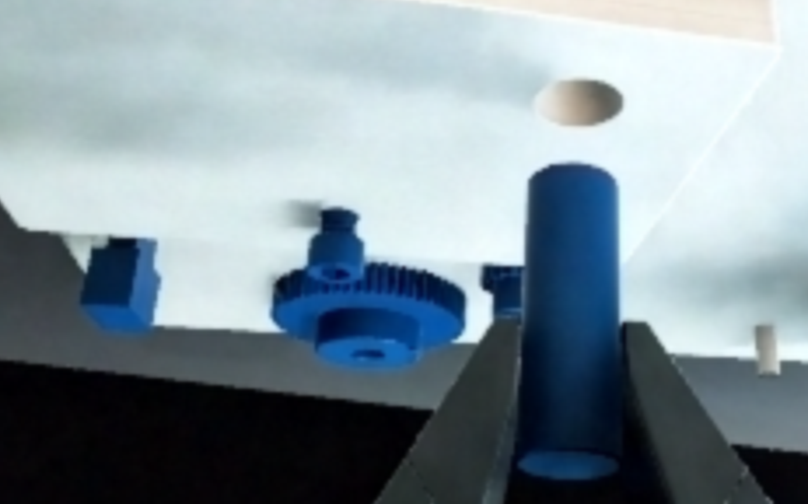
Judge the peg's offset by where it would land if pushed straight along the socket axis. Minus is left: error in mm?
-1.5 mm

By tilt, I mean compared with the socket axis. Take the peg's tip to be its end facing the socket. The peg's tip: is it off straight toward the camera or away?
Away, by 5°.

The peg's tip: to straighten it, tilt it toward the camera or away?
Toward, by 5°.

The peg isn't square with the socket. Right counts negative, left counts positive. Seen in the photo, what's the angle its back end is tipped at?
2°

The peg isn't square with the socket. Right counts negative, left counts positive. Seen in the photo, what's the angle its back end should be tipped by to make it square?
-2°

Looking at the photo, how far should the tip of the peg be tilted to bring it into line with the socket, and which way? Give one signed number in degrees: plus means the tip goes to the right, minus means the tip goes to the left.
-2°

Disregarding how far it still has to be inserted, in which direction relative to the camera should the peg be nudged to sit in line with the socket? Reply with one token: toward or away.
away
